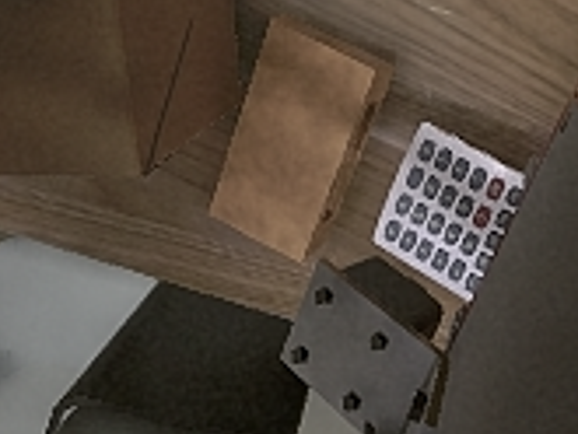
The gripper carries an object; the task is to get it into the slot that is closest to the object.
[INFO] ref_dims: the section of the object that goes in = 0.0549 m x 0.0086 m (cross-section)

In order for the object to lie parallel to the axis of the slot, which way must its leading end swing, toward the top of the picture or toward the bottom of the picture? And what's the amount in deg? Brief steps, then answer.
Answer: Leading end at [397, 180]
30 mm back along its center line: [460, 217]
If it were straight, that would be at [463, 214]
The difference has a component of 4.4 px toward the bottom of the picture
At about 2.59 px/mm, that's 4.4 / 2.59 = 1.7 mm
Its back end leans asin(1.7 / 30) = 3° that way, so its leading end points toward the top of the picture
So: 3° down

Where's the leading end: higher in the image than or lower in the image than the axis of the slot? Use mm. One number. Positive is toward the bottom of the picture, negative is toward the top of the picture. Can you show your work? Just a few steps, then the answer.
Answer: Leading end at [397, 180], slot at [349, 162]
Gap along the axis ≈ 20.4 mm
Pushed straight in, it lands at [352, 157]
Its miss has a component of 6.0 px toward the top of the picture
Scale that way ≈ 2.51 px/mm
Offset = 6.0 / 2.51 = 2.4 mm
So: -2.4

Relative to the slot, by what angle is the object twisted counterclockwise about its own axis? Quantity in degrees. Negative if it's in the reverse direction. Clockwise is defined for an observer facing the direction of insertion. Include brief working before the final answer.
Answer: Across its leading end, its midline runs from [374, 234] to [421, 121]
Matched to the slot, that would run from [374, 234] to [420, 122]
So it's rolled about 1° clockwise
So: -1

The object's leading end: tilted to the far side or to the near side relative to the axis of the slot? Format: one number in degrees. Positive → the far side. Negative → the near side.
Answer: 9

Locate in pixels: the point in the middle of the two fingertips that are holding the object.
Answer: [525, 259]

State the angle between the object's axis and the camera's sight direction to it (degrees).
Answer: 69
